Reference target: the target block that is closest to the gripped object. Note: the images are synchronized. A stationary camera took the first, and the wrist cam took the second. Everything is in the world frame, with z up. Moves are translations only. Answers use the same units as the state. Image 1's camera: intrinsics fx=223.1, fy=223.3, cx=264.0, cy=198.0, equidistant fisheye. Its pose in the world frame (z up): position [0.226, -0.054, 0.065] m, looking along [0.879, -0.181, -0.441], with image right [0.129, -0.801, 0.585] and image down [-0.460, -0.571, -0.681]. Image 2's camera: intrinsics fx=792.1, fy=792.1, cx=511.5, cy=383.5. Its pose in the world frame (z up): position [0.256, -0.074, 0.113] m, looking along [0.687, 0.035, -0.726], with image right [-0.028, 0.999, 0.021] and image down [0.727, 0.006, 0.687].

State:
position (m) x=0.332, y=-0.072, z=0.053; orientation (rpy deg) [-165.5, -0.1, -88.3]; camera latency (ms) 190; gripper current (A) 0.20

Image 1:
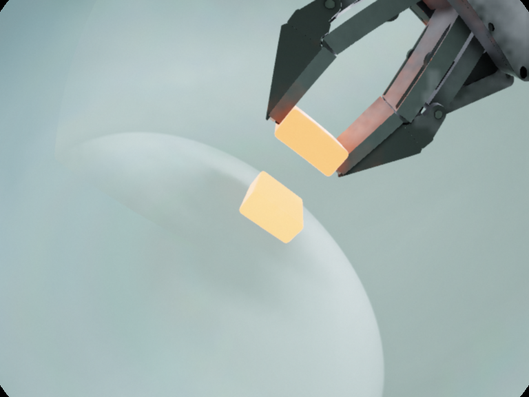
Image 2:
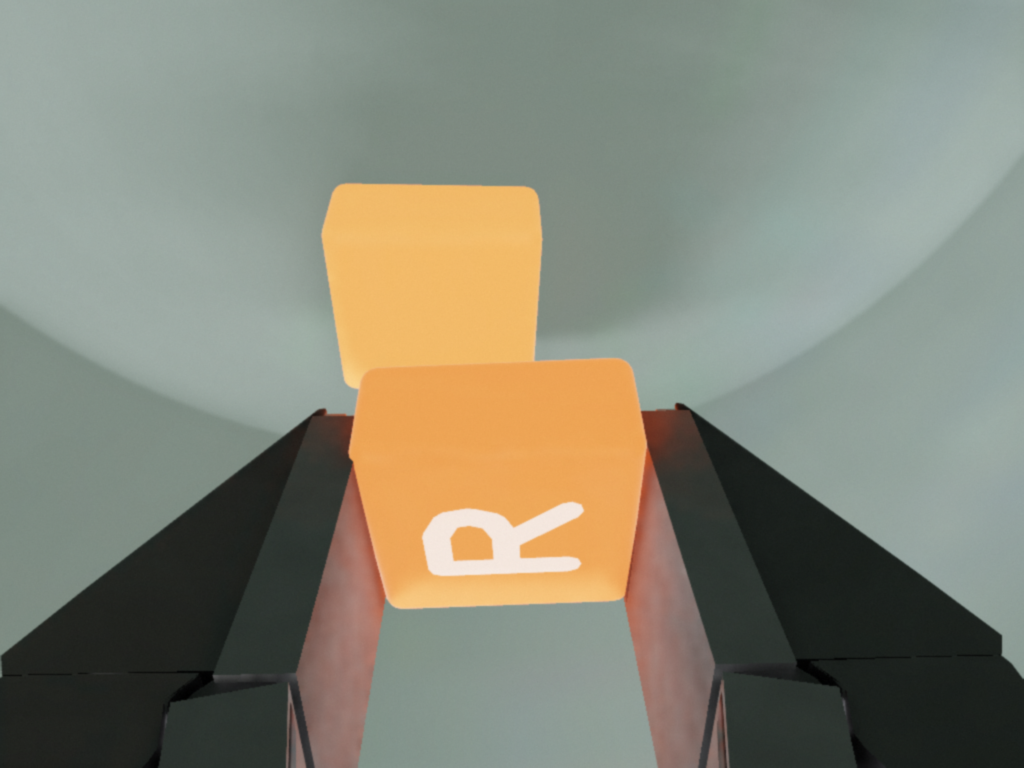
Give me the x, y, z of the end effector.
x=0.332, y=-0.072, z=0.053
